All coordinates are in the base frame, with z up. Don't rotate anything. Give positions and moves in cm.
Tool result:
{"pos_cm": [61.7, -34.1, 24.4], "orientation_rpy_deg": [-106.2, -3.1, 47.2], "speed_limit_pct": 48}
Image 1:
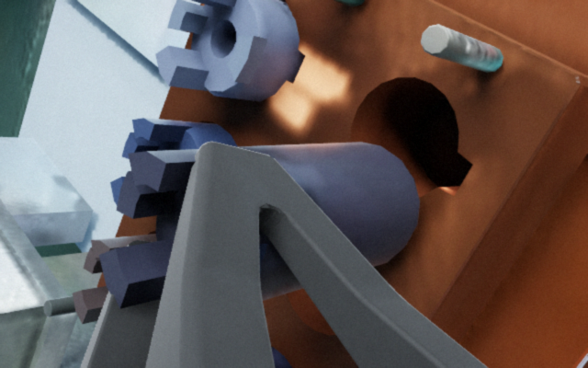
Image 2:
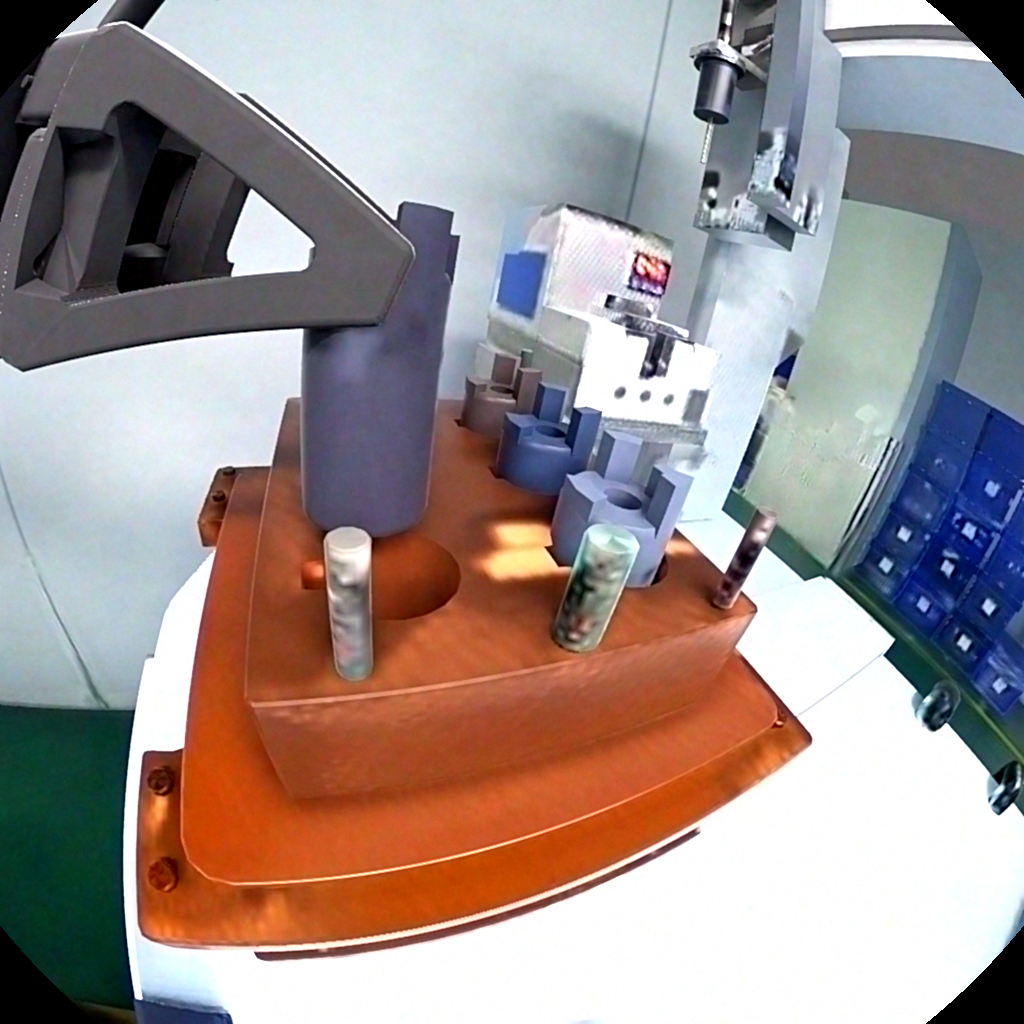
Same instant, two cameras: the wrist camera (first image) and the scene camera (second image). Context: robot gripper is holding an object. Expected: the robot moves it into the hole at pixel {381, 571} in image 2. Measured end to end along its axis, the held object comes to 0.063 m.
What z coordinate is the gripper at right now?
24.4

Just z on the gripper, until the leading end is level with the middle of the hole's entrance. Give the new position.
[61.7, -34.1, 23.8]
